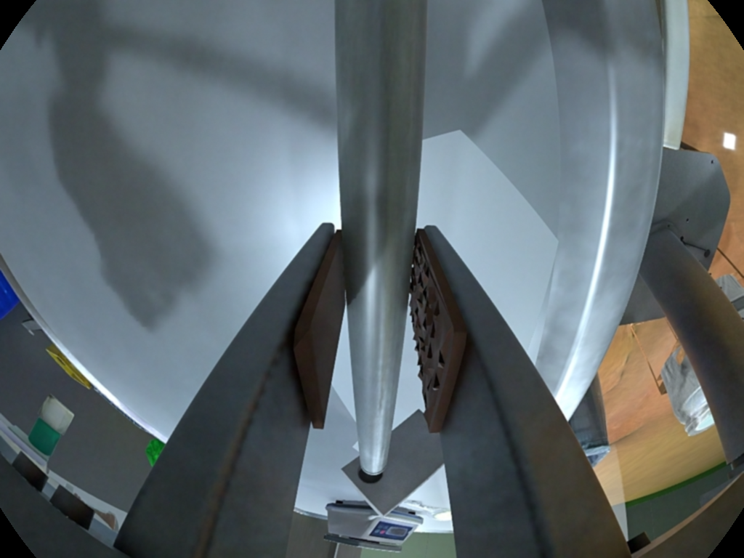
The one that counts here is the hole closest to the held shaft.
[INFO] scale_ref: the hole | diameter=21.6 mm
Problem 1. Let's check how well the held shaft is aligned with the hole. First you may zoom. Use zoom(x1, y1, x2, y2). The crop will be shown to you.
zoom(310, 430, 410, 530)
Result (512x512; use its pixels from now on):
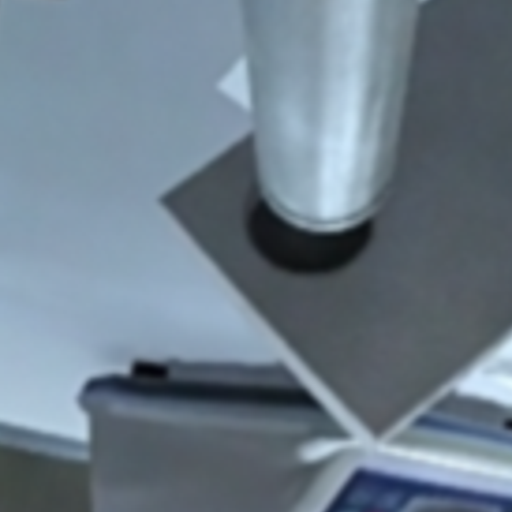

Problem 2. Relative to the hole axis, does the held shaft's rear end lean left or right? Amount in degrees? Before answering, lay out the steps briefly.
Leading end at (325, 171)
50 mm back along its center line: (327, 52)
If it were straight, that would be at (329, 62)
The difference has a component of 1.6 px left
At about 8.57 px/mm, that's 1.6 / 8.57 = 0.2 mm
Its rear end leans asin(0.2 / 50) = 0° that way
So: 0°

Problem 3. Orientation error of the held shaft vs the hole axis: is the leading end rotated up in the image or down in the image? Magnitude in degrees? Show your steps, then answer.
Leading end at (325, 171)
50 mm back along its center line: (327, 52)
If it were straight, that would be at (329, 62)
The difference has a component of 10.1 px up in the image
At about 7.68 px/mm, that's 10.1 / 7.68 = 1.3 mm
Its rear end leans asin(1.3 / 50) = 1° that way, so its leading end points down in the image
So: Down, 1°

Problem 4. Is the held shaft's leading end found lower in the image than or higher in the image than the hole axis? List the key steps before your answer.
Leading end at (325, 171), hole at (309, 214)
Gap along the axis ≈ 34.5 mm
Pushed straight in, it lands at (323, 224)
Its miss has a component of 10.6 px down in the image
Scale that way ≈ 5.55 px/mm
Offset = 10.6 / 5.55 = 1.9 mm
So: Lower

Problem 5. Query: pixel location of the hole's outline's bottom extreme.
(308, 274)

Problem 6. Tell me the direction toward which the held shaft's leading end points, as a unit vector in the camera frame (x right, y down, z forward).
[0.00, 0.79, 0.61]

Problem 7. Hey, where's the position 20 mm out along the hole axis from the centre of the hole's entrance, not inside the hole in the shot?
(309, 184)

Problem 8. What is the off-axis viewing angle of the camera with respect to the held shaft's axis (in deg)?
17°

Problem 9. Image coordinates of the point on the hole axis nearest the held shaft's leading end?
(309, 159)
